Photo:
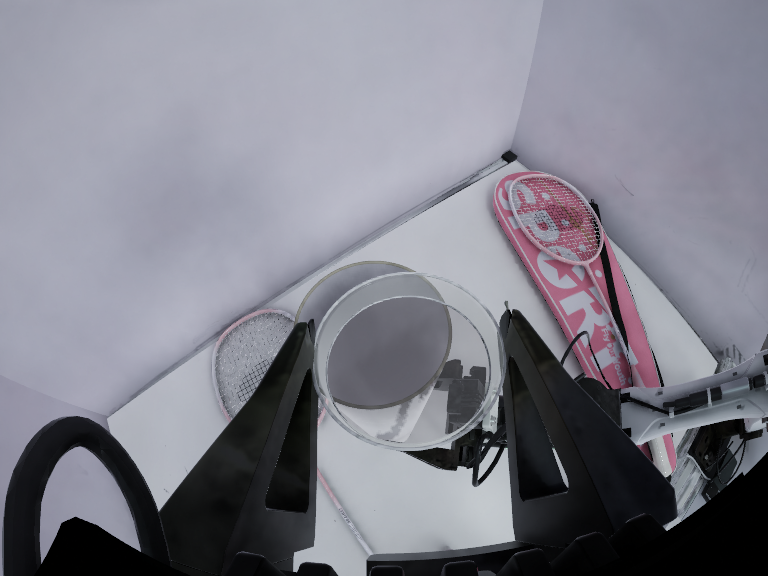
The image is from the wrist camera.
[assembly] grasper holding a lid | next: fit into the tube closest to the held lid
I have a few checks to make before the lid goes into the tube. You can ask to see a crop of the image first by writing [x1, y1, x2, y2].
[200, 206, 570, 576]
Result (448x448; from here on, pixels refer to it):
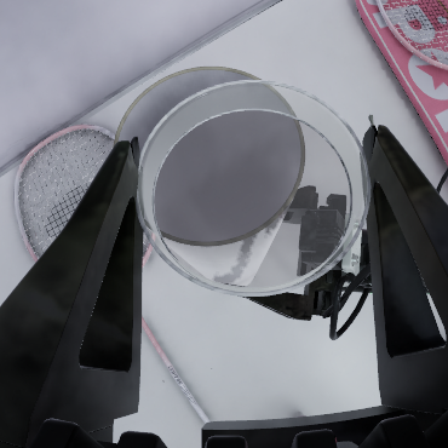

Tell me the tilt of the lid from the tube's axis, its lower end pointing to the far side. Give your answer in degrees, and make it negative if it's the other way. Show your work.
Lower end at [252, 193]
10 mm back along its center line: [252, 179]
If it were straight, that would be at [253, 183]
The difference has a component of 3.8 px to the far side
At about 3.4 px/mm, that's 3.8 / 3.4 = 1.1 mm
Its upper end leans asin(1.1 / 10) = 6° that way, so its lower end points to the near side
=> -6

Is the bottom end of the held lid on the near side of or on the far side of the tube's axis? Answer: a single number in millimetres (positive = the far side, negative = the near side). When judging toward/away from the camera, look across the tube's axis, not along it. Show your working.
Lower end at [252, 193], tube at [206, 147]
Gap along the axis ≈ 4.7 mm
Pushed straight in, it lands at [252, 197]
Its miss has a component of 53.5 px to the near side
Scale that way ≈ 2.94 px/mm
Offset = 53.5 / 2.94 = 18.2 mm
=> -18.2

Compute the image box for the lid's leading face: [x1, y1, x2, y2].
[152, 109, 351, 294]

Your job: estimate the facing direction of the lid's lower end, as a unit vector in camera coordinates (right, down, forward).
[0.06, 0.58, 0.81]
